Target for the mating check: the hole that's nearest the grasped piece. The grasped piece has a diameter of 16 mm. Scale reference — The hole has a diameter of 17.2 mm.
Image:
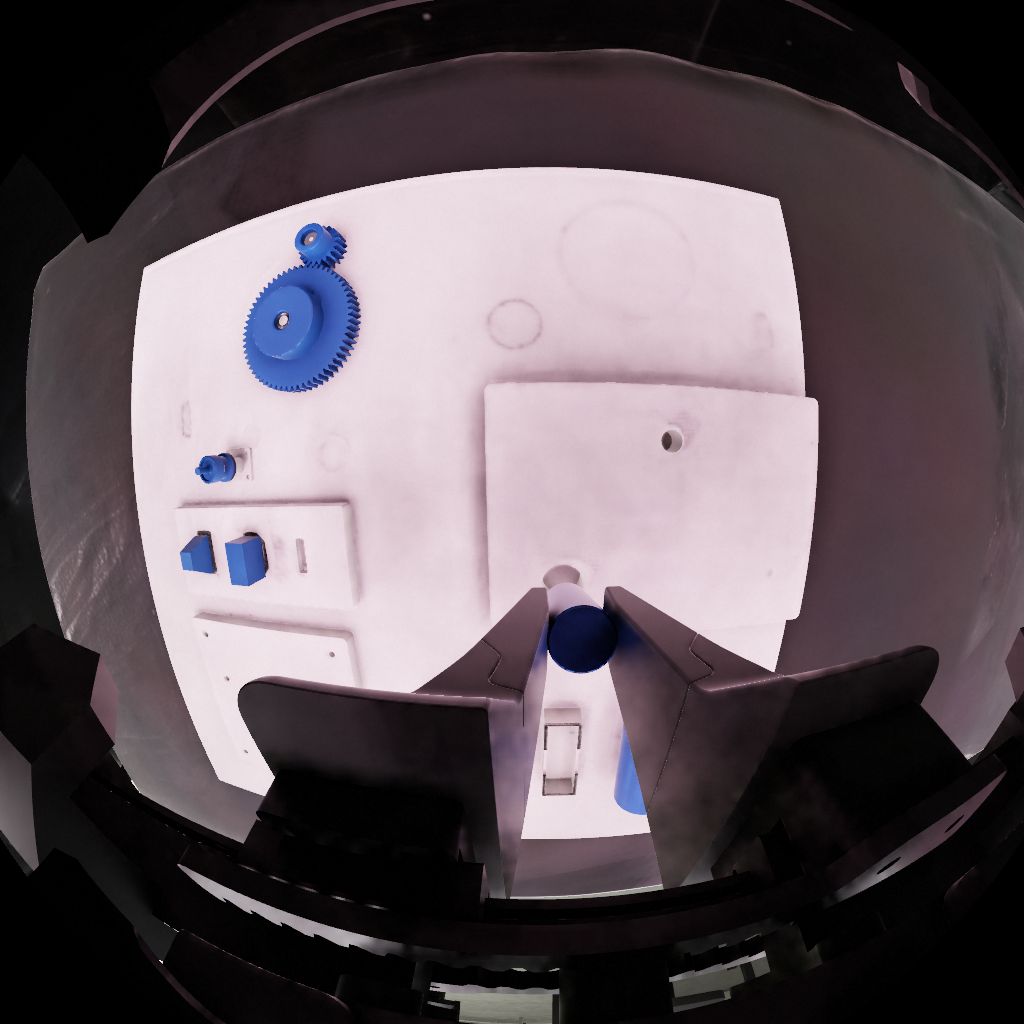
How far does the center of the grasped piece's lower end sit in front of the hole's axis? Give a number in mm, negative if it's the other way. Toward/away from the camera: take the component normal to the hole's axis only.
3.8
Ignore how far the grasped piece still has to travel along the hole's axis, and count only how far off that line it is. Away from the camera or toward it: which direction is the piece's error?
Toward the camera.
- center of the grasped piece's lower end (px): (566, 605)
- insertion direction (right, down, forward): [0.05, -0.17, 0.98]
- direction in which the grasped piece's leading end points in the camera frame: [0.05, 0.07, 1.00]
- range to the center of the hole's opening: 17.4 cm
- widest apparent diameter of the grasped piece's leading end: 47 px
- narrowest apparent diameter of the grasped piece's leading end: 46 px
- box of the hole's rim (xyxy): [542, 564, 583, 603]
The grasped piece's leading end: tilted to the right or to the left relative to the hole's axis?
left
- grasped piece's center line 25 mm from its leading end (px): (572, 619)
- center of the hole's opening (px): (562, 584)
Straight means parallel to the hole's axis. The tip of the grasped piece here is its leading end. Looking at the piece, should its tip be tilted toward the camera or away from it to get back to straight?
toward
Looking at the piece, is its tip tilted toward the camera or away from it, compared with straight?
away
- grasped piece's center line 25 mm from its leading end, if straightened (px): (572, 639)
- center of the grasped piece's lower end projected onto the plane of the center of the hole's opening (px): (560, 576)
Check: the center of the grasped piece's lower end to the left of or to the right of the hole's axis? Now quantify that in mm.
left, 0.1 mm
